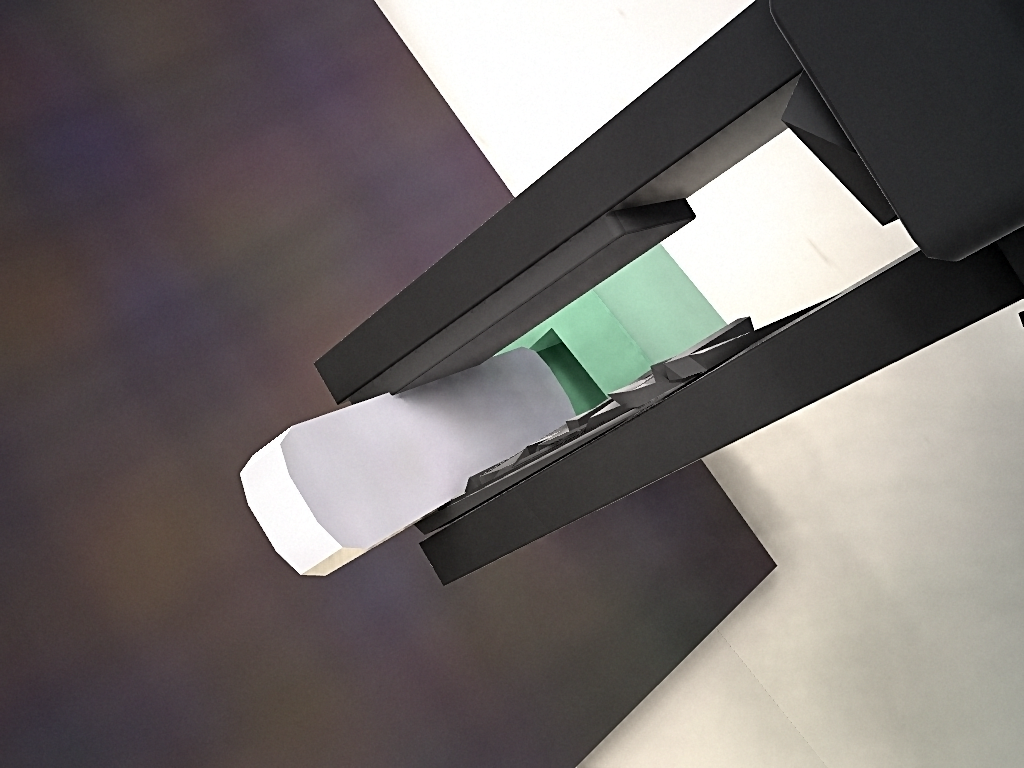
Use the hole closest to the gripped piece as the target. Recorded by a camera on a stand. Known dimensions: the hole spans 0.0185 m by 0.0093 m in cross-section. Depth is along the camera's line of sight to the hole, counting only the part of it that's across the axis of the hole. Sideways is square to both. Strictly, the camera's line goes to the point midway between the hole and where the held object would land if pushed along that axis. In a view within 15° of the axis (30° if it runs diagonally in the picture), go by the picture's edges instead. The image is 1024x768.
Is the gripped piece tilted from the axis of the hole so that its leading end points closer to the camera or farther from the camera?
farther
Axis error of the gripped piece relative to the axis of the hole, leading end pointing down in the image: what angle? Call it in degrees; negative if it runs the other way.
0
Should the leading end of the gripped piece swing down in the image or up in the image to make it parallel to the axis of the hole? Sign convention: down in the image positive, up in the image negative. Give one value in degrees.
0
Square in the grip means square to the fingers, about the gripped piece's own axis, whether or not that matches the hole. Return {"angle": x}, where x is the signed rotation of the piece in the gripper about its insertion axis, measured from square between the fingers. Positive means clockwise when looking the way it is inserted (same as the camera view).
{"angle": -2}
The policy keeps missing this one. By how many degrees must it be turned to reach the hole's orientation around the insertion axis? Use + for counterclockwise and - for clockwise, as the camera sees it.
7°
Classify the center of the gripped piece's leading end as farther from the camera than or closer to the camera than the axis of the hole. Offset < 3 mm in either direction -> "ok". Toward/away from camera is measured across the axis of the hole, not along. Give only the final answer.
ok
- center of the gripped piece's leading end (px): (543, 392)
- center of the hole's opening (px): (566, 384)
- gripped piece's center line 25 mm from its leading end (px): (480, 421)
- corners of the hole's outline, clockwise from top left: (516, 359), (551, 327), (617, 409), (580, 440)
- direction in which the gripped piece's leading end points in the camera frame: [0.40, -0.17, 0.90]
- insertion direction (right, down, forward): [0.44, -0.19, 0.88]
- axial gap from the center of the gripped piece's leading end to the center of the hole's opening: 8.4 mm
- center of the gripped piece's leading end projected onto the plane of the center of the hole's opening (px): (563, 383)
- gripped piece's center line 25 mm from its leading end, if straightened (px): (474, 424)
